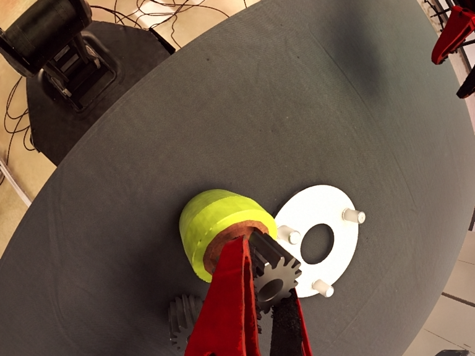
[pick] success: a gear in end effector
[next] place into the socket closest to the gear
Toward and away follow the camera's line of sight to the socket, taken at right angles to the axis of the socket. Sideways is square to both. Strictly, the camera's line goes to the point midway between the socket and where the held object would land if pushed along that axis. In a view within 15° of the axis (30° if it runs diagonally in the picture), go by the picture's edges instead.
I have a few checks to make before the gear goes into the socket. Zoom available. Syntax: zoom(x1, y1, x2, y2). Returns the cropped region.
zoom(170, 150, 320, 300)
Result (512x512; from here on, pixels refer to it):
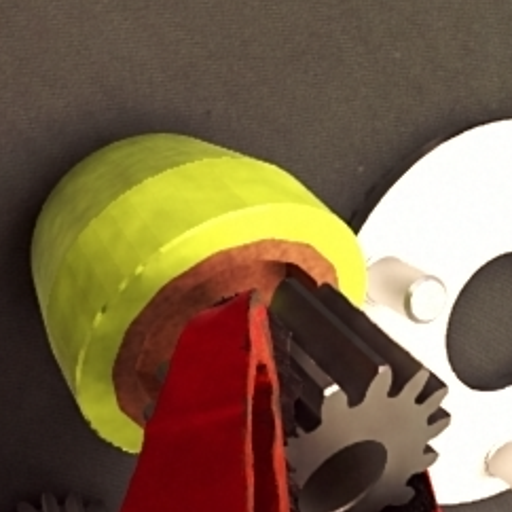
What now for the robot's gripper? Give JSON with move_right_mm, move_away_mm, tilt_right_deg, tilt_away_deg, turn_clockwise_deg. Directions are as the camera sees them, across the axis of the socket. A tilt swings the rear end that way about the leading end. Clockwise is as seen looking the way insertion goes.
{"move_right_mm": 0.5, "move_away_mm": 18.0, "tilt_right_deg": -2, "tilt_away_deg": 5, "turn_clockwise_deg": 0}
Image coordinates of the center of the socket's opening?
[233, 345]
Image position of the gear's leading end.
[259, 383]
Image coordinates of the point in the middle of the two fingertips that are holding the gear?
[296, 389]
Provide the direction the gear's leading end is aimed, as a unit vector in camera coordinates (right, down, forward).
[-0.47, -0.32, 0.83]
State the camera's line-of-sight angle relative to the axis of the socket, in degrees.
52 degrees
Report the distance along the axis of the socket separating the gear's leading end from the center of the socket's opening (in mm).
24 mm
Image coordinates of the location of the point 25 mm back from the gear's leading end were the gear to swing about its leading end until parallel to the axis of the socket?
[341, 489]
